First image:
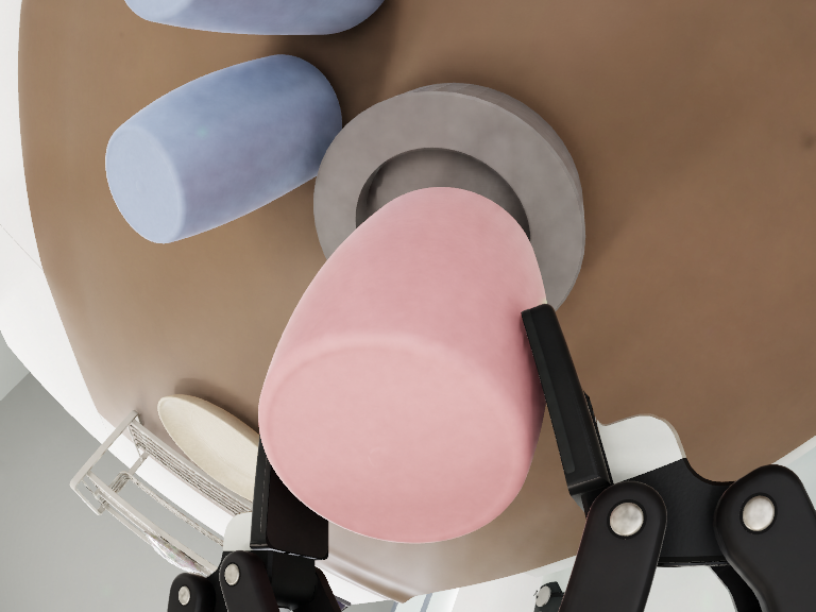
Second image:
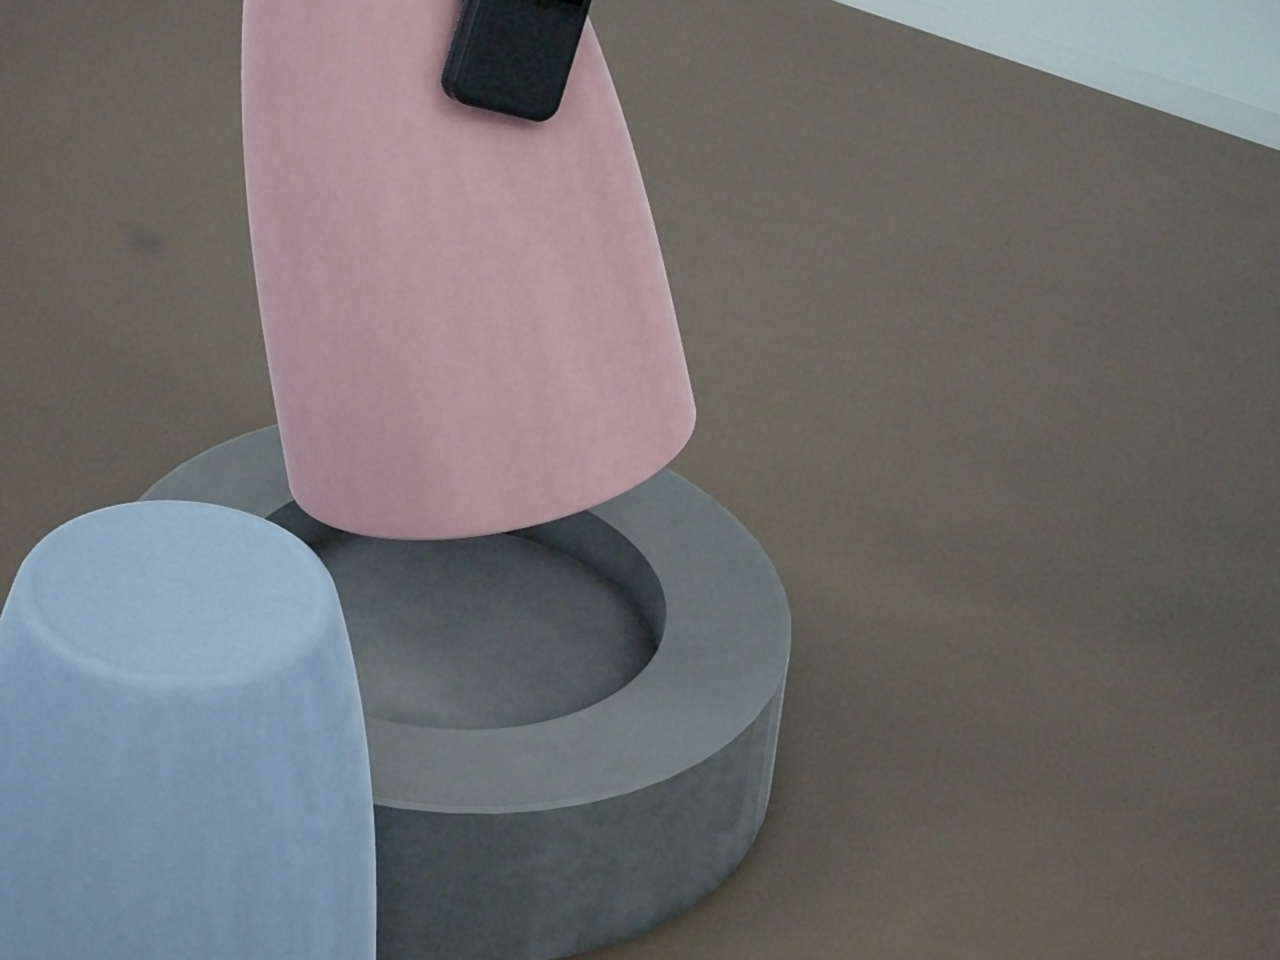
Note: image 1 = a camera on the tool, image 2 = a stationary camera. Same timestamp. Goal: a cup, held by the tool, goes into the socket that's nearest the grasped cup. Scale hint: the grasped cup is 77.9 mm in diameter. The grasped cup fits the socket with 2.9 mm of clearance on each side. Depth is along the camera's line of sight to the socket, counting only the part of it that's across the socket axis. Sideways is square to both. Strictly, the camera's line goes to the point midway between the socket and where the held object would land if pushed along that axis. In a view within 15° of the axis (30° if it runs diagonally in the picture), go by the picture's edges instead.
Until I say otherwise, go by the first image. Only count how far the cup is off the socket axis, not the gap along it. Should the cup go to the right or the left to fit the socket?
It should go to the left.

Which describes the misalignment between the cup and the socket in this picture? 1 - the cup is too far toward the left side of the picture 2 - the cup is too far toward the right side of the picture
2

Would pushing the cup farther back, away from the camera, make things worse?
Yes

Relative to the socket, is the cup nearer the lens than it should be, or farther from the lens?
Farther

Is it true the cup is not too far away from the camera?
No

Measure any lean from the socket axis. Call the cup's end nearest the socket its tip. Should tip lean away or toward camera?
toward

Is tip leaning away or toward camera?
away

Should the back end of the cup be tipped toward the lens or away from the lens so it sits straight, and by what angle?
Away from the lens, 18°

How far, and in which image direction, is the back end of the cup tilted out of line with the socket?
2° to the right

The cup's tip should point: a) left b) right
b
